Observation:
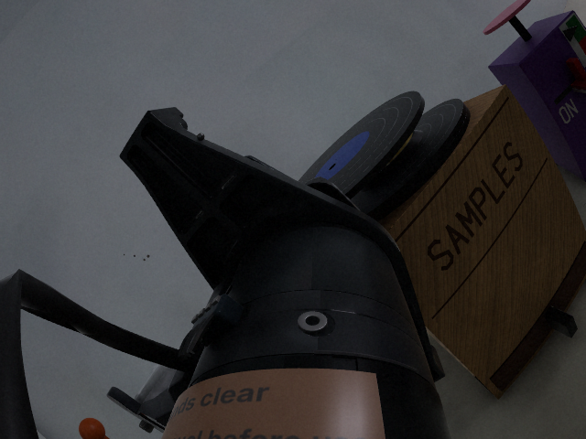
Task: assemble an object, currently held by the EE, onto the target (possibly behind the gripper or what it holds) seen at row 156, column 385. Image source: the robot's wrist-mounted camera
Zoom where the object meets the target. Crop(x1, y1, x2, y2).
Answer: crop(220, 70, 450, 300)
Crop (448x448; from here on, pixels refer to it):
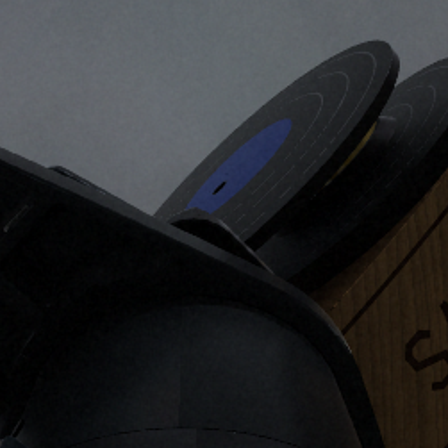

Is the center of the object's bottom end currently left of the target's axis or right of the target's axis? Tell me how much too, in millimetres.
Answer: Left, 26.4 mm

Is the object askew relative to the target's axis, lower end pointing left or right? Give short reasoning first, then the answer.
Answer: Lower end at [241, 178]
10 mm back along its center line: [223, 159]
If it were straight, that would be at [222, 160]
The difference has a component of 0.8 px right
At about 2.62 px/mm, that's 0.8 / 2.62 = 0.3 mm
Its upper end leans asin(0.3 / 10) = 2° that way, so its lower end points left
So: Left

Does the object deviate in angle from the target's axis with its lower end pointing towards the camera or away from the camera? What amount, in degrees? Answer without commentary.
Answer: Away, 7 degrees
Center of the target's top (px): [323, 167]
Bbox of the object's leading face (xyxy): [105, 48, 399, 330]
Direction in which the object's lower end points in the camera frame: [0.72, 0.66, 0.23]
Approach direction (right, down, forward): [0.72, 0.68, 0.11]
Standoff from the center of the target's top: 21.9 mm
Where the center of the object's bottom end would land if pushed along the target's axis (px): [281, 218]
